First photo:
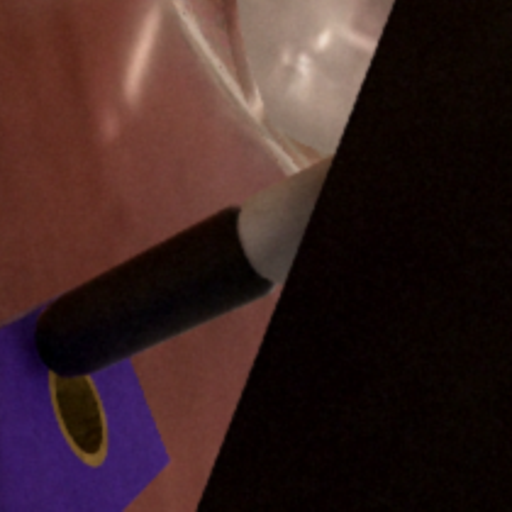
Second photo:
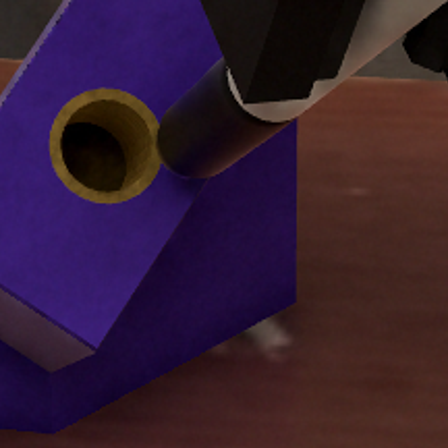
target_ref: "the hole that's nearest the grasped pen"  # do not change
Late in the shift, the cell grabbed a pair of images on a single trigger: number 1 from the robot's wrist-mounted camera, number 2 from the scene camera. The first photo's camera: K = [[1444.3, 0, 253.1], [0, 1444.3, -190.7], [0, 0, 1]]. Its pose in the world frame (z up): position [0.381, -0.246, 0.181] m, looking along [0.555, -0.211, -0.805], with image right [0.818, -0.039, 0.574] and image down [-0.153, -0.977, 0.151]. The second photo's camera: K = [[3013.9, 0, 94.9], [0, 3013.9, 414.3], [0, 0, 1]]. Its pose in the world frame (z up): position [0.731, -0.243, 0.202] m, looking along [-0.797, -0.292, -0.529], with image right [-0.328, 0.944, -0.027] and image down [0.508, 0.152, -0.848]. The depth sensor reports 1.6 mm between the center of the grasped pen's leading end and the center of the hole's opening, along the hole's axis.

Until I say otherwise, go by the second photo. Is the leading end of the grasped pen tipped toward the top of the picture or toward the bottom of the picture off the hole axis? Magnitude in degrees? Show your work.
Leading end at (186, 147)
10 mm back along its center line: (214, 124)
If it were straight, that would be at (203, 135)
The difference has a component of 11.1 px toward the top of the picture
At about 9.1 px/mm, that's 11.1 / 9.1 = 1.2 mm
Its rear end leans asin(1.2 / 10) = 7° that way, so its leading end points toward the bottom of the picture
Answer: down, 7 degrees
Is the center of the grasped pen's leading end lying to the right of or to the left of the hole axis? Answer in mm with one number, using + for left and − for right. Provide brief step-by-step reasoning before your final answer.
Leading end at (186, 147), hole at (106, 145)
Gap along the axis ≈ 1.6 mm
Pushed straight in, it lands at (183, 149)
Its miss has a component of 76.9 px right
Scale that way ≈ 8.74 px/mm
Offset = 76.9 / 8.74 = 8.8 mm
Answer: -8.8
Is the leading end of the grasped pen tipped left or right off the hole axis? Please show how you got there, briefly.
Leading end at (186, 147)
10 mm back along its center line: (214, 124)
If it were straight, that would be at (203, 135)
The difference has a component of 11.2 px right
At about 8.99 px/mm, that's 11.2 / 8.99 = 1.2 mm
Its rear end leans asin(1.2 / 10) = 7° that way, so its leading end points left
Answer: left
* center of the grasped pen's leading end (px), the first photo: (51, 346)
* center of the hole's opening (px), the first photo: (79, 407)
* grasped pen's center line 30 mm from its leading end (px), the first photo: (273, 237)
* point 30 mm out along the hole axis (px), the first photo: (315, 303)
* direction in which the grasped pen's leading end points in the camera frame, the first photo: [-0.82, 0.49, 0.30]
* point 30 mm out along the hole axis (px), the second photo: (153, 105)
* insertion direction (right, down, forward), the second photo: [-0.16, 0.05, 0.99]
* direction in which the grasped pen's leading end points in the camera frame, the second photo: [-0.28, 0.17, 0.95]
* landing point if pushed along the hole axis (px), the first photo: (39, 352)
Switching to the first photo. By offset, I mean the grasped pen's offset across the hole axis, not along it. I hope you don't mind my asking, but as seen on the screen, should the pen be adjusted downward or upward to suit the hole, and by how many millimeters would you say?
Downward, 7.1 mm
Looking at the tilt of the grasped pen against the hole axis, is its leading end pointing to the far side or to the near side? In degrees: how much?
far side, 10 degrees
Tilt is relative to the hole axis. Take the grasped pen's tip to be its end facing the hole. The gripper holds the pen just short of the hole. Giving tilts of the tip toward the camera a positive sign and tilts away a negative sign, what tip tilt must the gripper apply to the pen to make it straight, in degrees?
+10°
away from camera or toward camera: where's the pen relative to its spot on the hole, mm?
toward camera, 5.2 mm
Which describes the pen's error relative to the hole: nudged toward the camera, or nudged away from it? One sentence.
It's nudged toward the camera.
